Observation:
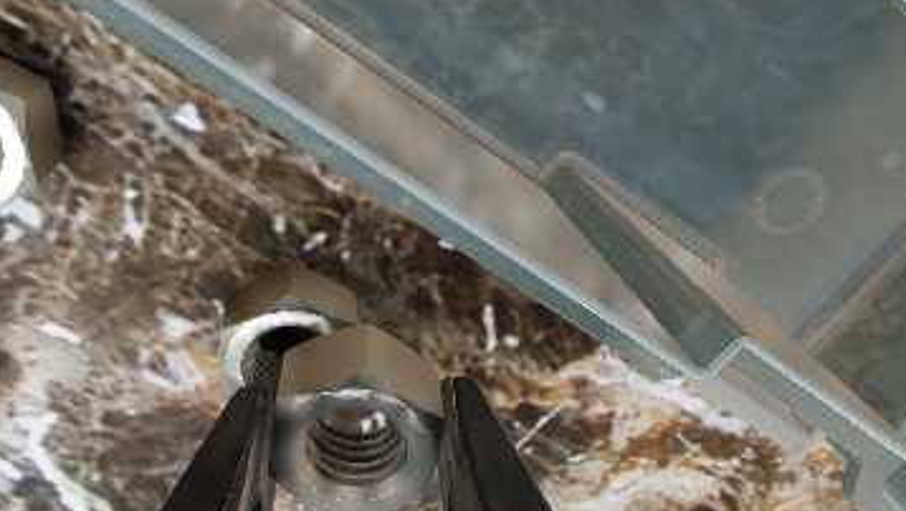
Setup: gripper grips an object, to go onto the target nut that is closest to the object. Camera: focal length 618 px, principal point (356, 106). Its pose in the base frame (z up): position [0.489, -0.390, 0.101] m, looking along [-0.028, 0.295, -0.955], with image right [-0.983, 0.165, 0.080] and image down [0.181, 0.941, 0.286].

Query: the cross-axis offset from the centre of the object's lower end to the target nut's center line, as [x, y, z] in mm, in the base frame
[10.7, -0.2, 0.0]

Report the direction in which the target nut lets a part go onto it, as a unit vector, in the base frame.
[0.00, 0.00, -1.00]

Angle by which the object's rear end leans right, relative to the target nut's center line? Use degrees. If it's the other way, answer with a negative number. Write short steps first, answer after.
Leading end at (355, 390)
10 mm back along its center line: (354, 441)
If it were straight, that would be at (361, 440)
The difference has a component of 6.7 px left
At about 6.98 px/mm, that's 6.7 / 6.98 = 1.0 mm
Its rear end leans asin(1.0 / 10) = 6° that way, so its leading end points right
Final answer: -6

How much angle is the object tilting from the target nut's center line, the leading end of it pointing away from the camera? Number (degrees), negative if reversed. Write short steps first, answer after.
If it were straight, the object would be seen about 42° from end-on
It's seen about 42° from end-on
Its rear end leans 42 - 42 = 0°
Final answer: 0

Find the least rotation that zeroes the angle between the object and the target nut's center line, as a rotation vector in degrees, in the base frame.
[0, -6, 0]

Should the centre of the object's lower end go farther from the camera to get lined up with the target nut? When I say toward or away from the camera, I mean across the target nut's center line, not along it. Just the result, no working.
Yes

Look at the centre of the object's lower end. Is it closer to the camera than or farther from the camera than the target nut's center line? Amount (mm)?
Closer, 1.4 mm

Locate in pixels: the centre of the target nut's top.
(290, 367)

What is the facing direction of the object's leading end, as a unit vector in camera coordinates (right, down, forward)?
[0.02, -0.30, 0.95]

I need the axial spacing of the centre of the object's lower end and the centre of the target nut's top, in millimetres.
8.1 mm

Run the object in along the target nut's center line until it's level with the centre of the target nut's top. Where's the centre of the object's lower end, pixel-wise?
(352, 356)
